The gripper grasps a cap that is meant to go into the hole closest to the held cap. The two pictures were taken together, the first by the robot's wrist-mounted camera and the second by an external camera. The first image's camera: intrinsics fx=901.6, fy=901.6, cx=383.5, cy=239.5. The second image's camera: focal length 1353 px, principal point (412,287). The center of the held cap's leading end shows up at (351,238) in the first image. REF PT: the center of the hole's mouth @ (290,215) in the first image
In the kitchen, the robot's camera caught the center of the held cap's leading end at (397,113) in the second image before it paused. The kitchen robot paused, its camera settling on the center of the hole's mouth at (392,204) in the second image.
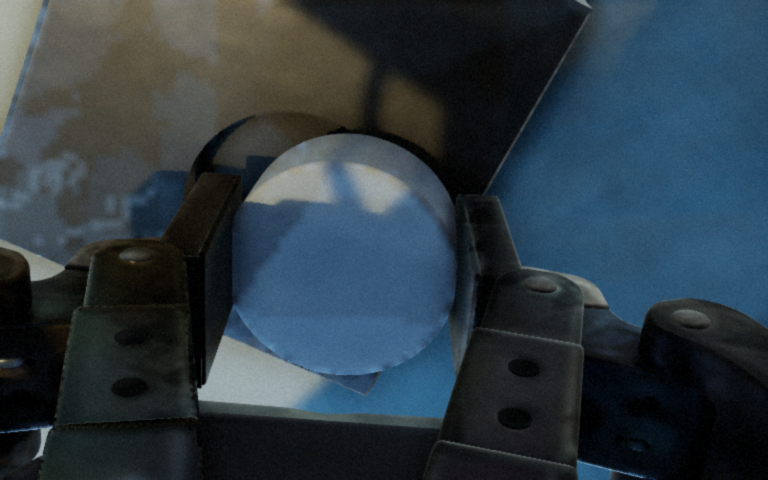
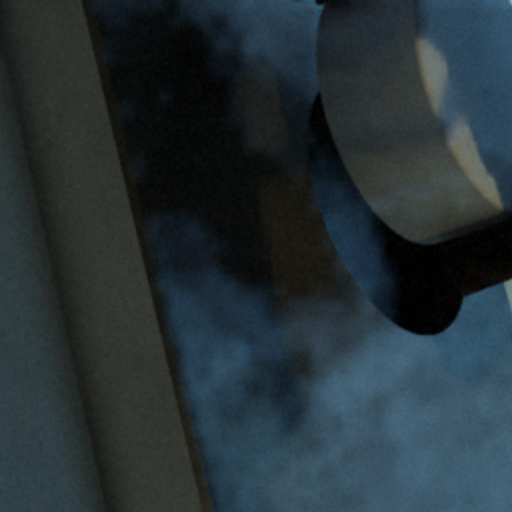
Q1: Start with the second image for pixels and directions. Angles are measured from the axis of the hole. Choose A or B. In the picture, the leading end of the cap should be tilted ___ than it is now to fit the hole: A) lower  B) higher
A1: A

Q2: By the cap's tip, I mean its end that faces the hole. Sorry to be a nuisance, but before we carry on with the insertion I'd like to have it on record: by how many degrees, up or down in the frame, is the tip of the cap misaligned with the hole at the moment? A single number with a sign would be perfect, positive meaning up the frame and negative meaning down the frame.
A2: +4°

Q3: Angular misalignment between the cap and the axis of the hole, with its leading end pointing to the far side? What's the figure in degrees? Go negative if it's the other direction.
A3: 1

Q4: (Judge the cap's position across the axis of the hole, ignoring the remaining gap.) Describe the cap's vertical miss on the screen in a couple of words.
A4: Too far up
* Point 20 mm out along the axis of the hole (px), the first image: (275,263)
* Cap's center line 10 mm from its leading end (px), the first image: (343,260)
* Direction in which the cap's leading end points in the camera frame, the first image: [0.10, -0.39, 0.91]
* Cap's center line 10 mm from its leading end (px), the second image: (456,91)
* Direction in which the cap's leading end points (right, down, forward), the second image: [-0.84, 0.24, 0.49]
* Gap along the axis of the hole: 7 mm
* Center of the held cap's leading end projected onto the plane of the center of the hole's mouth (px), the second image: (358,130)
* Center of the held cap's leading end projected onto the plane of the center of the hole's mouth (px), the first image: (353,222)
